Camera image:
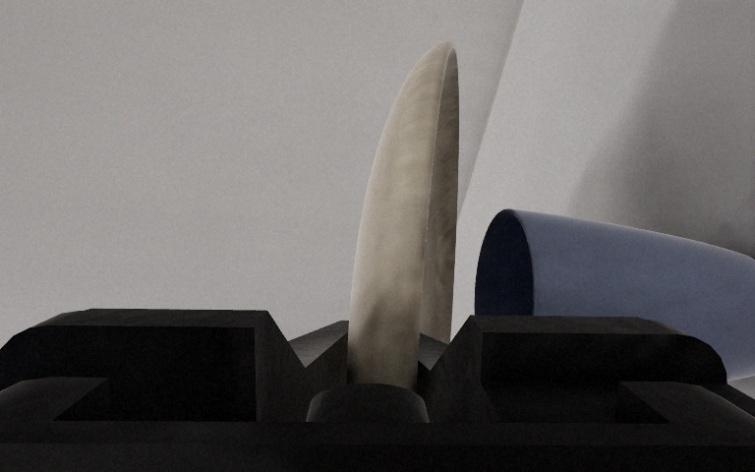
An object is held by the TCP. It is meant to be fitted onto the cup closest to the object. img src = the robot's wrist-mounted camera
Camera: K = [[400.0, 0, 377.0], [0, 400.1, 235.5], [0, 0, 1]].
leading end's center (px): (446,299)
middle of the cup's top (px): (498,296)
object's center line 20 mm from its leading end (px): (399,295)
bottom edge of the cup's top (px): (495,388)
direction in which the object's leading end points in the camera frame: [0.97, 0.05, -0.22]
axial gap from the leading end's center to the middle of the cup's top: 24.8 mm
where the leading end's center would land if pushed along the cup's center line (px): (505,303)

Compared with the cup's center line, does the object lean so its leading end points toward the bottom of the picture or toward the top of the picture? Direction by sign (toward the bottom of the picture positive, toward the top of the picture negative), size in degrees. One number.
1

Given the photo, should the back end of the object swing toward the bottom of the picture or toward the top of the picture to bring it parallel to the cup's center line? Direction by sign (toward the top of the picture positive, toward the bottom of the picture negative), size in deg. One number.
-1

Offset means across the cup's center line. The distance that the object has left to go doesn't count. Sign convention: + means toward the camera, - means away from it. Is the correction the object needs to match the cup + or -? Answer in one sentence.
The correction is -.

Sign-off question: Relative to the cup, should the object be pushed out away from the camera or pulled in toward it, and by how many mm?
Out away from the camera, 8.8 mm

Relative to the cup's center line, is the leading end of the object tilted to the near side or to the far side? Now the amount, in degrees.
near side, 14°

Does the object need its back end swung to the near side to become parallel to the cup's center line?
yes
